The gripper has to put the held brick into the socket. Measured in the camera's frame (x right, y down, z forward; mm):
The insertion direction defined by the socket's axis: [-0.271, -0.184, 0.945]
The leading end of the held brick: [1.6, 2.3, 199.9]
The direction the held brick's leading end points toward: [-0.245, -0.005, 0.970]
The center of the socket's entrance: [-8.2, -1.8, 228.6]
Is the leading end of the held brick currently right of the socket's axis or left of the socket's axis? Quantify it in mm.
1.6 mm right

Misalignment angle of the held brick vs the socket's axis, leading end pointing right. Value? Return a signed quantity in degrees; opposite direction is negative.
1

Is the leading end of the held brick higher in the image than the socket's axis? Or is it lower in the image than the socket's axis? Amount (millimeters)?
1.4 mm higher

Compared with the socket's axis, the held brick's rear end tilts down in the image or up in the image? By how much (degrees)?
10° up
